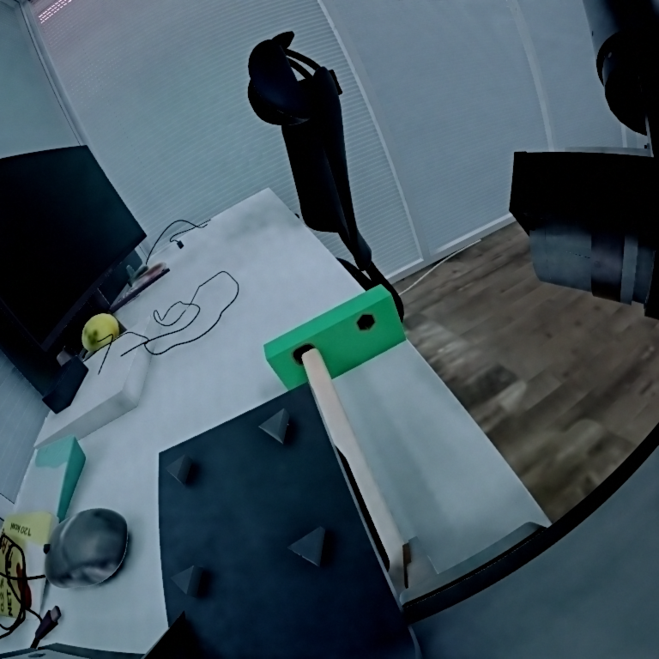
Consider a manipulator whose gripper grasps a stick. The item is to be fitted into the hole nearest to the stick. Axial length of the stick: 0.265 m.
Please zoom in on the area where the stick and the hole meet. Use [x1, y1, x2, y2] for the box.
[270, 320, 370, 420]
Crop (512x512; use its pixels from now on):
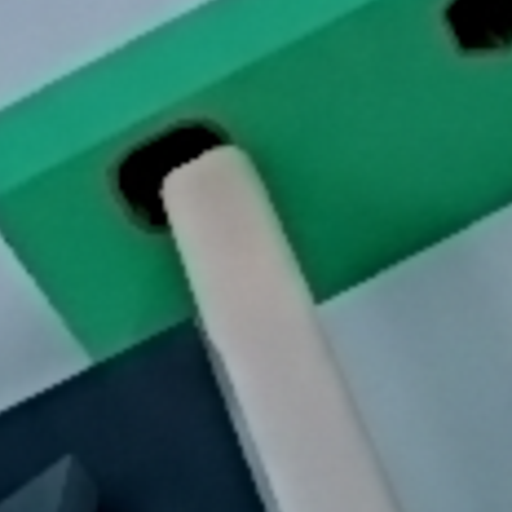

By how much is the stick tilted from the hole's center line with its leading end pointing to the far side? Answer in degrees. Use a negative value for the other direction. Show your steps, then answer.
If it were straight, the stick would be seen about 37° from end-on
It's seen about 37° from end-on
Its back end leans 37 - 37 = 0°
Final answer: 0

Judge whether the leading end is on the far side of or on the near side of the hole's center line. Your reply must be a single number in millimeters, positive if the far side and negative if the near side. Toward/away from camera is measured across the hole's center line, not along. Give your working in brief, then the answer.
Leading end at (211, 188), hole at (176, 176)
Gap along the axis ≈ 1.8 mm
Pushed straight in, it lands at (208, 181)
Its miss has a component of 15.7 px to the far side
Scale that way ≈ 5.85 px/mm
Offset = 15.7 / 5.85 = 2.7 mm
Final answer: 2.7

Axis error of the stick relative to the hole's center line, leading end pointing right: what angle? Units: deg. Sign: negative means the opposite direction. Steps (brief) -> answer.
Leading end at (211, 188)
50 mm back along its center line: (306, 435)
If it were straight, that would be at (307, 431)
The difference has a component of 1.8 px left
At about 8.74 px/mm, that's 1.8 / 8.74 = 0.2 mm
Its back end leans asin(0.2 / 50) = 0° that way
Final answer: 0
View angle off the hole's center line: 36°
